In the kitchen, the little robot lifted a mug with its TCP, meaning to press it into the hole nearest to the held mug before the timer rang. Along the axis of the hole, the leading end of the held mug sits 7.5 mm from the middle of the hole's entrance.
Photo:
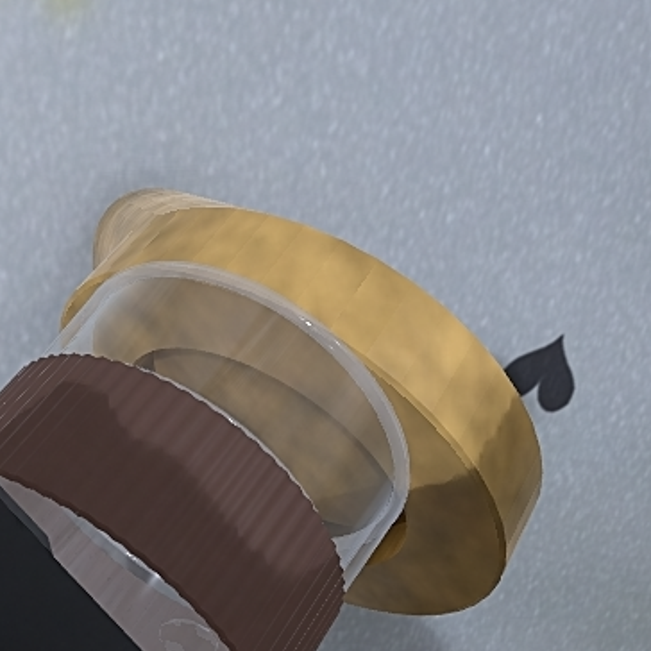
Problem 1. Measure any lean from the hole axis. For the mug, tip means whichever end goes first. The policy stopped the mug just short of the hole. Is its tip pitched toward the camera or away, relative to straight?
Its tip is pitched away from the camera.
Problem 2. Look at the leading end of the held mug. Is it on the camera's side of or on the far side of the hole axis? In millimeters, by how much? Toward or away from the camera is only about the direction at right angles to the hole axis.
27.3 mm to the camera's side
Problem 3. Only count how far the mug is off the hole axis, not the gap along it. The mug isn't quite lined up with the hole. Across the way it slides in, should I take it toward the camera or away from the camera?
away
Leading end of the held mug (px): (233, 417)
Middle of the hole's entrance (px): (256, 465)
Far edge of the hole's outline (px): (219, 512)
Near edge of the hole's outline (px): (308, 398)
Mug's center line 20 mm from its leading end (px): (179, 488)
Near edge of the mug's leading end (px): (305, 306)
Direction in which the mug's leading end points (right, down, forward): [0.54, -0.66, 0.53]
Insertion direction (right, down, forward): [0.55, -0.72, 0.42]
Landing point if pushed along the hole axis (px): (253, 390)
